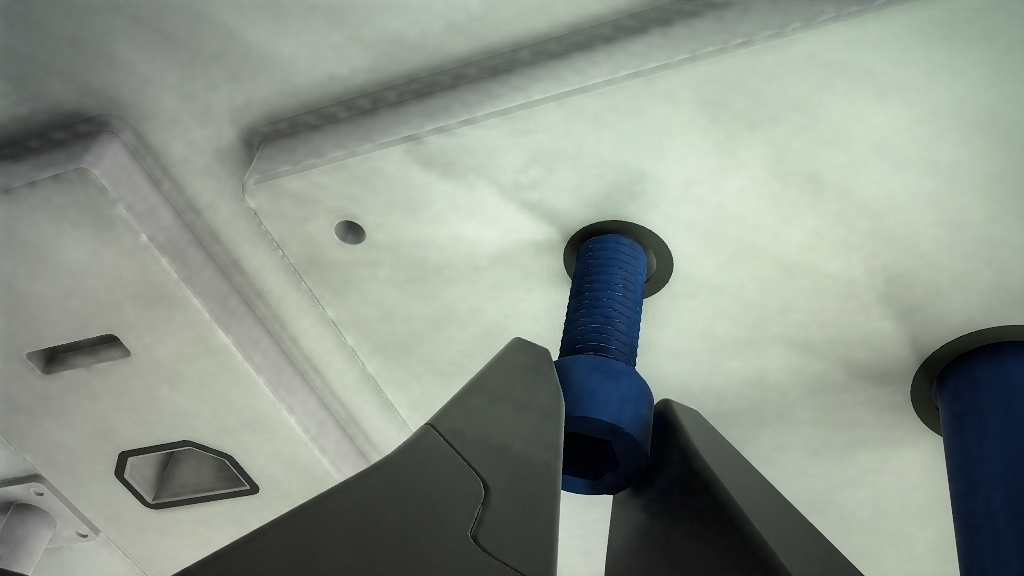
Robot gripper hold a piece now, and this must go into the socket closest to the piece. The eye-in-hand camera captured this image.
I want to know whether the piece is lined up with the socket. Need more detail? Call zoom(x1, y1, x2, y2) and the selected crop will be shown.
zoom(490, 100, 820, 430)
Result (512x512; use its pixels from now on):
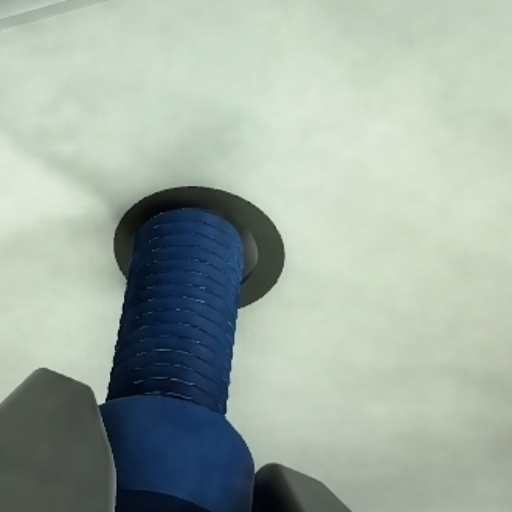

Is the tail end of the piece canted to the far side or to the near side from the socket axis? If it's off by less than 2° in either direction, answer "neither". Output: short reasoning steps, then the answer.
If it were straight, the piece would be seen about 42° from end-on
It's seen about 43° from end-on
Its tail end leans 43 - 42 = 1° to the far side, so its leading end points to the near side
Answer: neither

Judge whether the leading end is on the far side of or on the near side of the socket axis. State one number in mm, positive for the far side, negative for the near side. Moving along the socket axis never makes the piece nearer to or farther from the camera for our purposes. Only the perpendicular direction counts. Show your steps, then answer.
Leading end at (188, 249), socket at (198, 252)
Gap along the axis ≈ 1.5 mm
Pushed straight in, it lands at (190, 235)
Its miss has a component of 15.4 px to the near side
Scale that way ≈ 9.99 px/mm
Offset = 15.4 / 9.99 = 1.5 mm
Answer: -1.5

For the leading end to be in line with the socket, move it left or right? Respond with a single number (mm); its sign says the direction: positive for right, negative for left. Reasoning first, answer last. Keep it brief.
Leading end at (188, 249), socket at (198, 252)
Gap along the axis ≈ 1.5 mm
Pushed straight in, it lands at (190, 235)
Its miss has a component of 10.0 px left
Scale that way ≈ 13.53 px/mm
Offset = 10.0 / 13.53 = 0.7 mm
Answer: 0.7

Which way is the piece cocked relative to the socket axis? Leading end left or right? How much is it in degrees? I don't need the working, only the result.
0°
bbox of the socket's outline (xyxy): [139, 207, 258, 295]
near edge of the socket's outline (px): (205, 207)
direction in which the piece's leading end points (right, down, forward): [0.16, -0.69, 0.70]
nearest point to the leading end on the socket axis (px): (196, 265)
